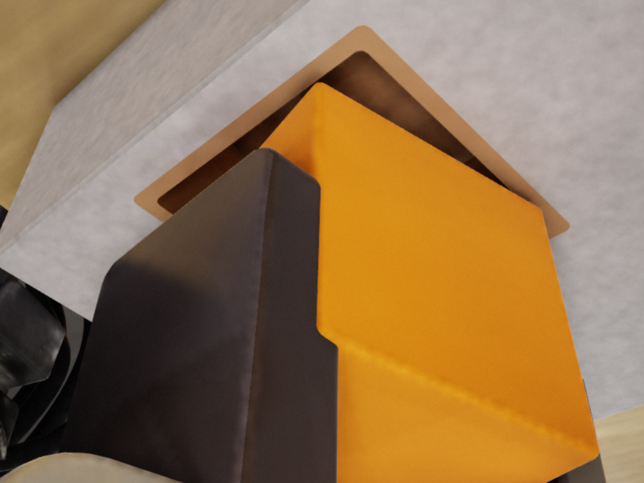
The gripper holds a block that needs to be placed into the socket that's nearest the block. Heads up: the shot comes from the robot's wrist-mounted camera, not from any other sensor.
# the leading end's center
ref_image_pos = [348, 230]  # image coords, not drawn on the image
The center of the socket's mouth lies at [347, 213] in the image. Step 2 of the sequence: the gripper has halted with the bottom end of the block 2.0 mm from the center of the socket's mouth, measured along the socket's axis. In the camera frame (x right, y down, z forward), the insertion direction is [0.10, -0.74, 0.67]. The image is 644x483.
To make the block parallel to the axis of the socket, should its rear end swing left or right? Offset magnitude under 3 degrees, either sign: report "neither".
Left

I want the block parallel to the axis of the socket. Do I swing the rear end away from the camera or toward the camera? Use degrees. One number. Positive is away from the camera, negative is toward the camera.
0.2

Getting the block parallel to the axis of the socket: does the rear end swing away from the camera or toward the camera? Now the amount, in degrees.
Away, 0.2 degrees

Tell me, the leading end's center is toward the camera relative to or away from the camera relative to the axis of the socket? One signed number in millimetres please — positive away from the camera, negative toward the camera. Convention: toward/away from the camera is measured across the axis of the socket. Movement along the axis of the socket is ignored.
0.3

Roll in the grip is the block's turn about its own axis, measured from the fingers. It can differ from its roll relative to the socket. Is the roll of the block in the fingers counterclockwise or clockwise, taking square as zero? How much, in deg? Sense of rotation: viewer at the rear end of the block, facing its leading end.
Counterclockwise, 9.2 degrees

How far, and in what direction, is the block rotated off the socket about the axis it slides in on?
11.1 degrees counterclockwise

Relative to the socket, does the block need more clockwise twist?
Yes.

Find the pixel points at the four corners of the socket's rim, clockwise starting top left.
[154, 201], [361, 47], [547, 225], [337, 330]

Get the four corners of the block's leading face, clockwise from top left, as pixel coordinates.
[318, 75], [544, 207], [369, 341], [167, 251]

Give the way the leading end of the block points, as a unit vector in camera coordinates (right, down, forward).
[0.04, -0.74, 0.67]

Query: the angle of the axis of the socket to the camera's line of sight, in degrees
45.4 degrees

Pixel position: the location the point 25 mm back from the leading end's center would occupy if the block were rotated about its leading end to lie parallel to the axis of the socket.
[333, 463]

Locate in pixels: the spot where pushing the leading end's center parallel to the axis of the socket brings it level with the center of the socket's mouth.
[349, 215]
